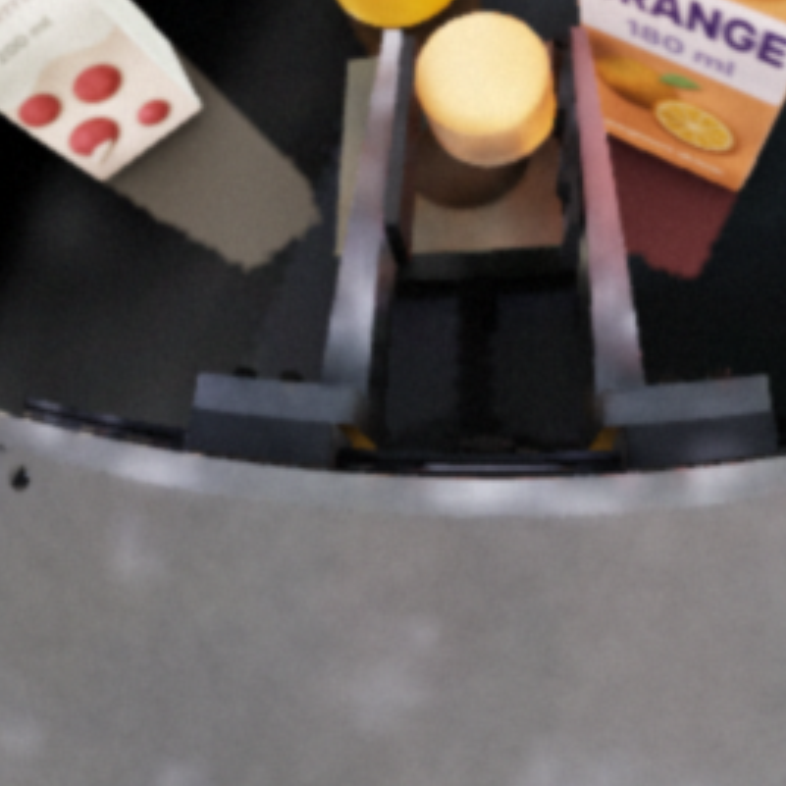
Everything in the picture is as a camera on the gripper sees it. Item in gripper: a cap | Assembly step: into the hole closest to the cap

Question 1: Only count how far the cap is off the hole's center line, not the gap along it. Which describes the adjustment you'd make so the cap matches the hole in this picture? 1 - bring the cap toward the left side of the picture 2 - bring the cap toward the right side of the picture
1
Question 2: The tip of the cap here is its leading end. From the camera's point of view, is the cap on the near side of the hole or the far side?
The far side.
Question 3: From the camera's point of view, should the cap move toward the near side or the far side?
Toward the near side.
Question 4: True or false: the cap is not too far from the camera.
False
